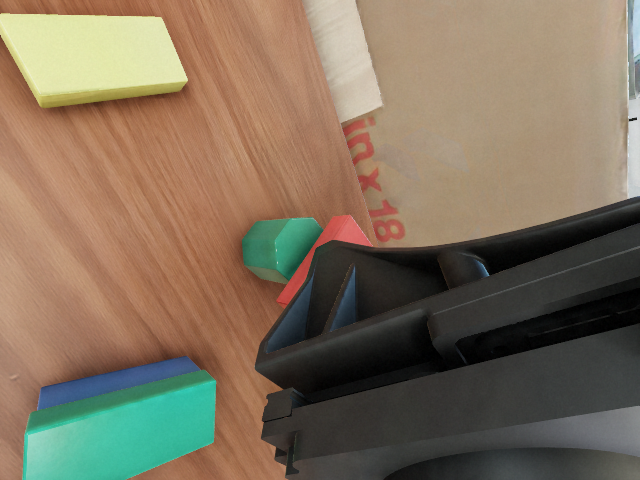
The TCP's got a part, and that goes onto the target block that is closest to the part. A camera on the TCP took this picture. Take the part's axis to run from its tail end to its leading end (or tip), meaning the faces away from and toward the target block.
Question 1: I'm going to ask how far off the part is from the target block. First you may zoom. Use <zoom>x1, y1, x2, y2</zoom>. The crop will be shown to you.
<zoom>200, 160, 410, 370</zoom>
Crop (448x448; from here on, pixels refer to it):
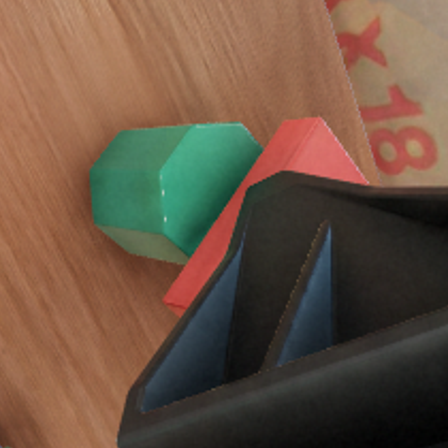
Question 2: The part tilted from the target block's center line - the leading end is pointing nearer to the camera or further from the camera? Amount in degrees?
0°
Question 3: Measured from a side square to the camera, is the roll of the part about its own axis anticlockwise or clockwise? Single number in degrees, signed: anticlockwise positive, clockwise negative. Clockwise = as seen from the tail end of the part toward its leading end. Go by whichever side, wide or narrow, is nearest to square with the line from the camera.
-33
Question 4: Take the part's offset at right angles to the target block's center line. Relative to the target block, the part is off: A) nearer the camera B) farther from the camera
B
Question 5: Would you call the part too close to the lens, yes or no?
No
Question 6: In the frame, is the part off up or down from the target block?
down
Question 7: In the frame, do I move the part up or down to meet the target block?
up
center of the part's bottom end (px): (257, 236)
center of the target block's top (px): (223, 194)
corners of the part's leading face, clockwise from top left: (282, 119), (334, 186), (230, 363), (159, 301)
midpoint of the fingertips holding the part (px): (299, 216)
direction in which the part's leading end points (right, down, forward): [-0.66, 0.00, 0.75]
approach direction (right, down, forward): [-0.65, -0.01, 0.76]
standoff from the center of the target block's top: 4.5 mm
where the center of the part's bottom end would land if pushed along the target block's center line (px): (246, 235)
